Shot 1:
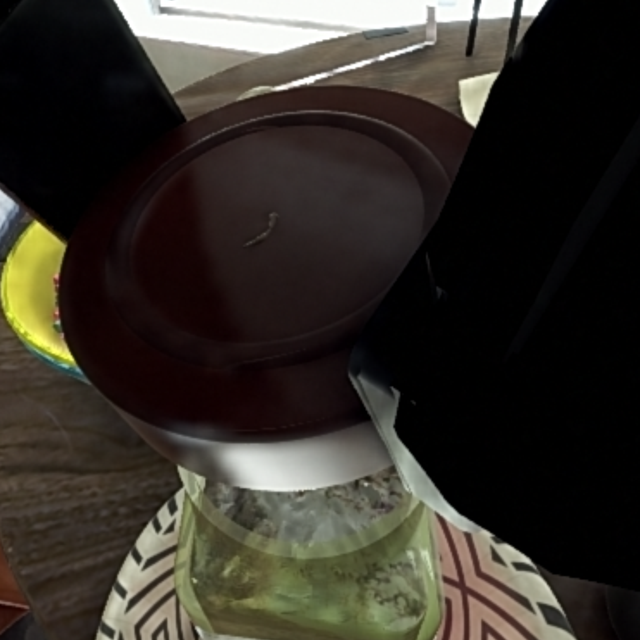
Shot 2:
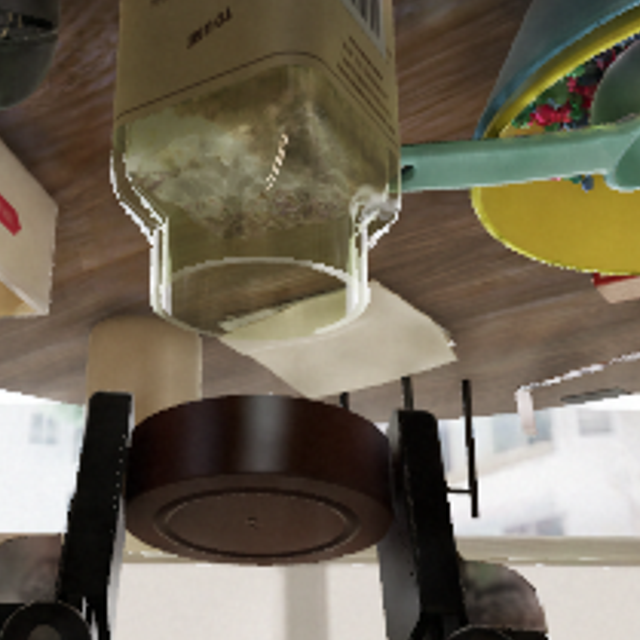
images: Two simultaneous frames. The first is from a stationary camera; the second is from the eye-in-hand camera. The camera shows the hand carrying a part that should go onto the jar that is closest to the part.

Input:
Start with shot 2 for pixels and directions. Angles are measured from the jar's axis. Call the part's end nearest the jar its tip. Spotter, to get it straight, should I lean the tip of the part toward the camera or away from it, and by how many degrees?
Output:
Toward the camera, 10°
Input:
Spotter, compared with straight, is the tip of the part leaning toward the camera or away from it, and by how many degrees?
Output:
Away from the camera, 10°
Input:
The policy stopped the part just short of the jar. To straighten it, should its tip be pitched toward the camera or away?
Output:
Its tip should be pitched toward the camera.
